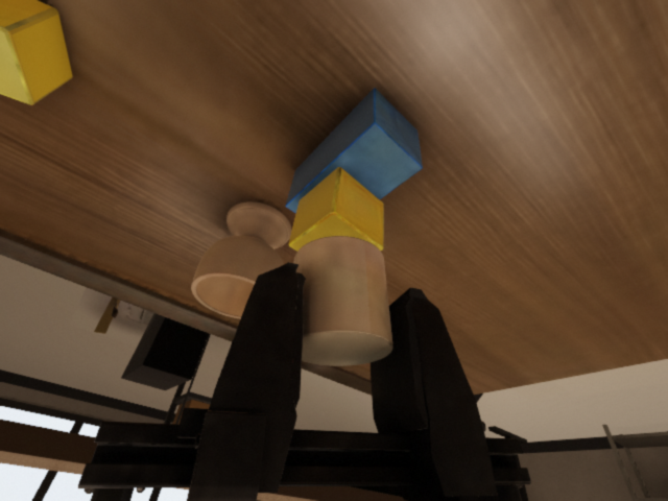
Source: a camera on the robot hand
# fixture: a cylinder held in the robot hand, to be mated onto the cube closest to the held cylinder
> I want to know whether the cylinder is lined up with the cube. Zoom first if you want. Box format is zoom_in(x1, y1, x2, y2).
zoom_in(120, 91, 530, 501)
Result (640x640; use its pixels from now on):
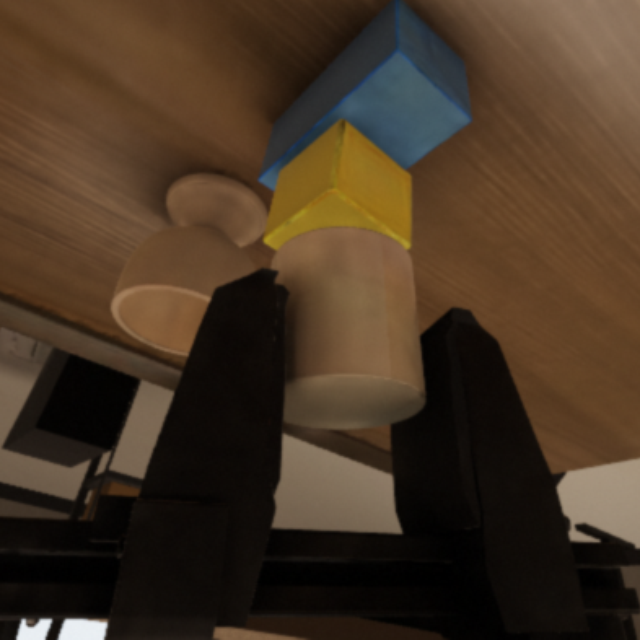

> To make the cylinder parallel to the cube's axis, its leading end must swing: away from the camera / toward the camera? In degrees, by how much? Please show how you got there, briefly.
Leading end at (341, 268)
20 mm back along its center line: (342, 355)
If it were straight, that would be at (332, 350)
The difference has a component of 4.1 px away from the camera
At about 2.55 px/mm, that's 4.1 / 2.55 = 1.6 mm
Its back end leans asin(1.6 / 20) = 5° that way, so its leading end points toward the camera
Final answer: 5 degrees away

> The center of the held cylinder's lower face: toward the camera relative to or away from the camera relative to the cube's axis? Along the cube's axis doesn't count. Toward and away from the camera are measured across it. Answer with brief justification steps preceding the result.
Leading end at (341, 268), cube at (335, 244)
Gap along the axis ≈ 21.0 mm
Pushed straight on, it lands at (348, 199)
Its miss has a component of 46.2 px toward the camera
Scale that way ≈ 2.68 px/mm
Offset = 46.2 / 2.68 = 17.2 mm
Final answer: Toward

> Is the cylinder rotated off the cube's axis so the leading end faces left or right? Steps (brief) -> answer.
Leading end at (341, 268)
20 mm back along its center line: (342, 355)
If it were straight, that would be at (332, 350)
The difference has a component of 10.6 px right
At about 5.24 px/mm, that's 10.6 / 5.24 = 2.0 mm
Its back end leans asin(2.0 / 20) = 6° that way, so its leading end points left
Final answer: Left
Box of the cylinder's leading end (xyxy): [271, 225, 411, 302]
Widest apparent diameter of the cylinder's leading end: 140 px
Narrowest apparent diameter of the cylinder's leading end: 77 px
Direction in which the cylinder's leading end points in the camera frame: [0.00, -0.82, 0.58]
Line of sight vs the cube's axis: 49 degrees
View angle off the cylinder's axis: 57 degrees
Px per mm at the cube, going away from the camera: 2.4
